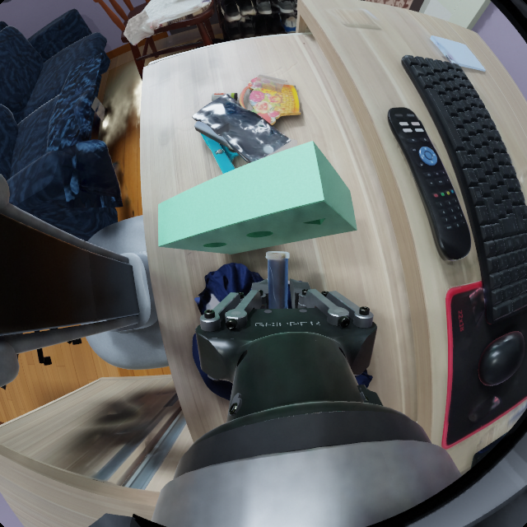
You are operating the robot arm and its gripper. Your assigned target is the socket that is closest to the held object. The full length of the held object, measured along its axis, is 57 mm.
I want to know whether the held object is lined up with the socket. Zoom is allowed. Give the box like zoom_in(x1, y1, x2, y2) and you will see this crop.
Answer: zoom_in(220, 190, 350, 320)
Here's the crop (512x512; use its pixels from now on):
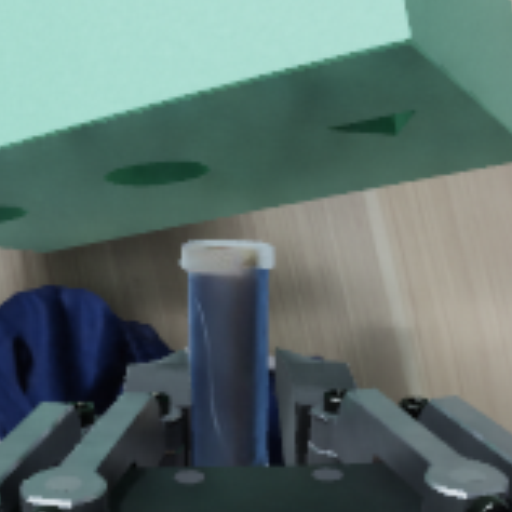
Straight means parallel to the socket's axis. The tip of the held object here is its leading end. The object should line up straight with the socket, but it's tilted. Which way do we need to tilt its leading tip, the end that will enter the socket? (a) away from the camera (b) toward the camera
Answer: a
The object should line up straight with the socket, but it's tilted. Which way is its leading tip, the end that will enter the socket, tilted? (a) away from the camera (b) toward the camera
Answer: b
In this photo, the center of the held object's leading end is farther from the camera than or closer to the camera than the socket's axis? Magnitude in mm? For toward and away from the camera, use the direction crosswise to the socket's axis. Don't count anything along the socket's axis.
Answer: Can't tell exactly from this view: probably between 2.0 mm closer and 12.0 mm farther. A closer look or another angle would help.
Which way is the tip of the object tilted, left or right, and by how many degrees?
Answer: Right, 7 degrees
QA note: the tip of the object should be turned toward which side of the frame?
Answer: Left
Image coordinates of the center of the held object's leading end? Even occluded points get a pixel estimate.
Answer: [227, 243]
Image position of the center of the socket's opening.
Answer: [157, 174]
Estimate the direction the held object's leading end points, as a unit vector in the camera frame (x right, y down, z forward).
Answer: [0.01, -0.99, -0.11]
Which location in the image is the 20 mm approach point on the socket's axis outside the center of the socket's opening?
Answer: [165, 263]
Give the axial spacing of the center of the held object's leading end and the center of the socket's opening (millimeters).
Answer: 16.3 mm
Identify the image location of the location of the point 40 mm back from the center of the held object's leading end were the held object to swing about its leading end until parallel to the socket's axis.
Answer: [245, 422]
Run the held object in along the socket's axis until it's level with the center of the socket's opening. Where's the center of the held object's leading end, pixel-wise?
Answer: [219, 171]
